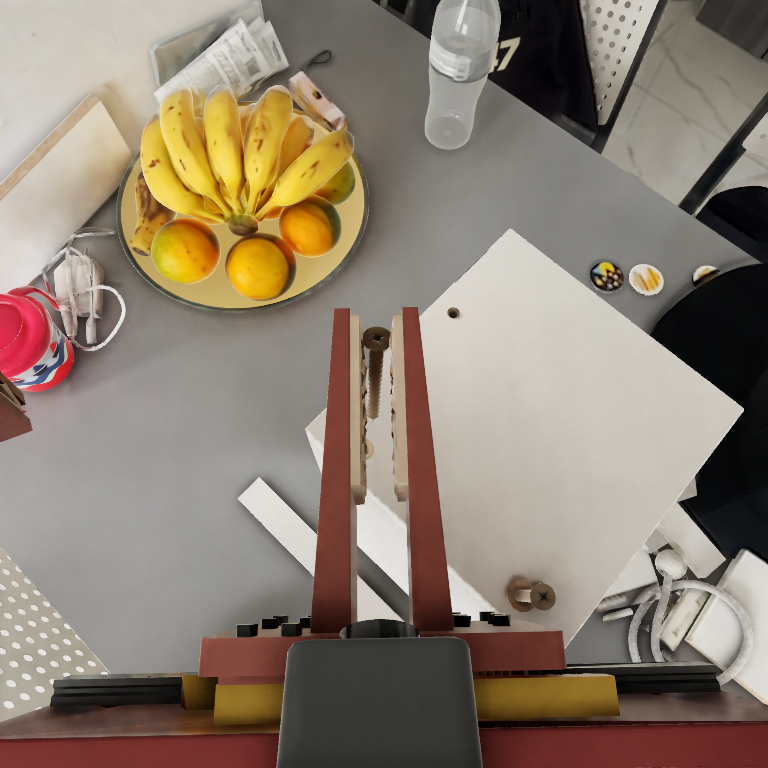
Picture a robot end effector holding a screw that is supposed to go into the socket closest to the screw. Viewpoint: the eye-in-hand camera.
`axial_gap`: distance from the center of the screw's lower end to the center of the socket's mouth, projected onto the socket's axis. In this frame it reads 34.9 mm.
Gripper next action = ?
Swing the screw's tail end 17 deg toward the bottom of the picture, pivoting on its leading end. Shift the screw 2.8 mm left. Then slide it straight in.
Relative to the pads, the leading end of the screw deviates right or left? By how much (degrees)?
4 deg left
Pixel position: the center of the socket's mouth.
(363, 449)
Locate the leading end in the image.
(372, 423)
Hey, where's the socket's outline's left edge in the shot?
(353, 449)
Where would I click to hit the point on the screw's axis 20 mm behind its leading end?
(374, 380)
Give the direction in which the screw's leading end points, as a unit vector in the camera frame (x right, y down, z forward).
[-0.05, 0.59, 0.80]
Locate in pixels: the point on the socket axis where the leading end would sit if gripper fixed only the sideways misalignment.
(362, 421)
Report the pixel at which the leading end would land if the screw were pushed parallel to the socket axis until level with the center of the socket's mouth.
(371, 450)
